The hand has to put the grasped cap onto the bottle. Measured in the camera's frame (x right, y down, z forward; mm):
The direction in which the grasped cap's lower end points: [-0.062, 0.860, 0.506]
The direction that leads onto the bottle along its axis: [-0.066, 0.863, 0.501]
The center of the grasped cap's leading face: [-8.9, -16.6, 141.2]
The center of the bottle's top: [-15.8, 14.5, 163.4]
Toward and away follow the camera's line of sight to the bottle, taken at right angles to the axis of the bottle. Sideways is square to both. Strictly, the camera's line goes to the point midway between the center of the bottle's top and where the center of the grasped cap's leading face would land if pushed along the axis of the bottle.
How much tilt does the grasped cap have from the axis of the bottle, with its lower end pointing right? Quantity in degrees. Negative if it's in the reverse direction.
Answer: 0
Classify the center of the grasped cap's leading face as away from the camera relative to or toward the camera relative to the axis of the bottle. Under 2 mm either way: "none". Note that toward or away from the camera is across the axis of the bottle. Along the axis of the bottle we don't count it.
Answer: toward
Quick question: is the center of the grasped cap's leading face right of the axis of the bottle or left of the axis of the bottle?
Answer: right
